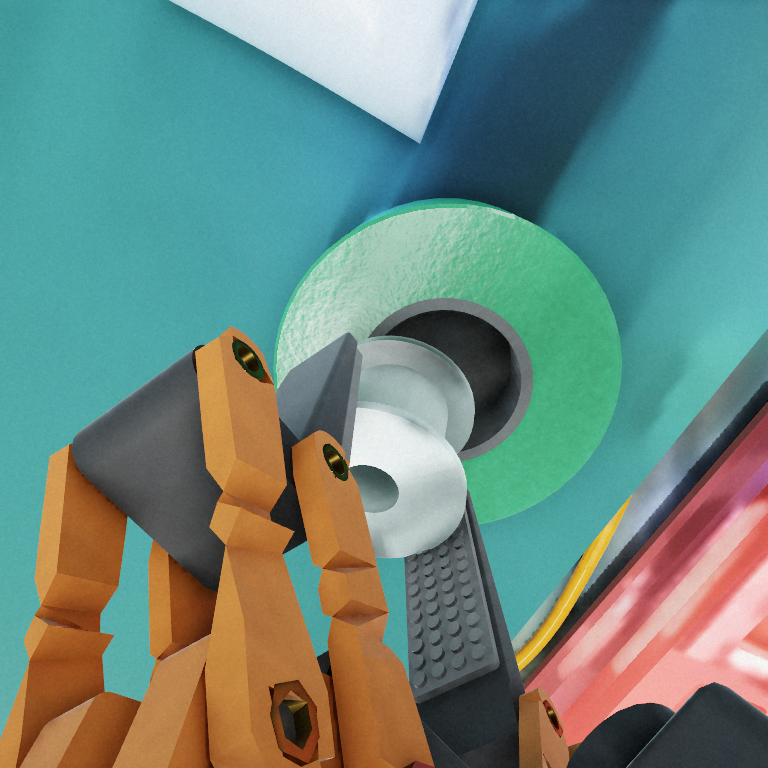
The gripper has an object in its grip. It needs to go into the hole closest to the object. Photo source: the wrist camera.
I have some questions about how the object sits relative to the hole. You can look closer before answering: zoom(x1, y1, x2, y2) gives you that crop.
zoom(160, 150, 590, 580)
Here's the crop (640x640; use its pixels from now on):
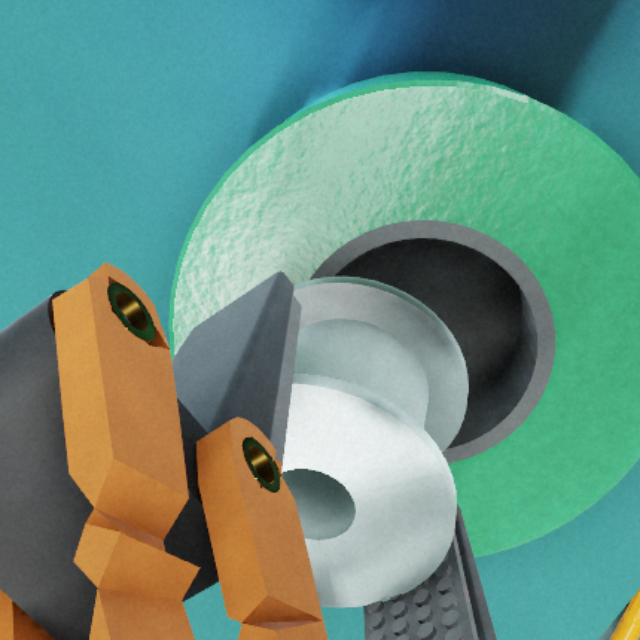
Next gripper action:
Tilt the object's back end 7° right and 9° closer to the camera, pivoting on its leading end. Shift the object 14.9 mm right and 4.0 mm closer to the camera. Then push it straight in.
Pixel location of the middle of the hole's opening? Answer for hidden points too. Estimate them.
(420, 350)
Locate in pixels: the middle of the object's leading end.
(351, 381)
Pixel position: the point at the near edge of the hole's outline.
(427, 238)
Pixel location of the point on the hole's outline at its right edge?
(537, 355)
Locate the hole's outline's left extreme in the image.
(306, 345)
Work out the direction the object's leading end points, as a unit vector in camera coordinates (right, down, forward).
[0.20, -0.50, 0.84]
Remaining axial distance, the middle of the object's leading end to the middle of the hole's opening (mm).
9.8 mm
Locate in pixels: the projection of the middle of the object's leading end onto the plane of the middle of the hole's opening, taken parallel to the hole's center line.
(353, 364)
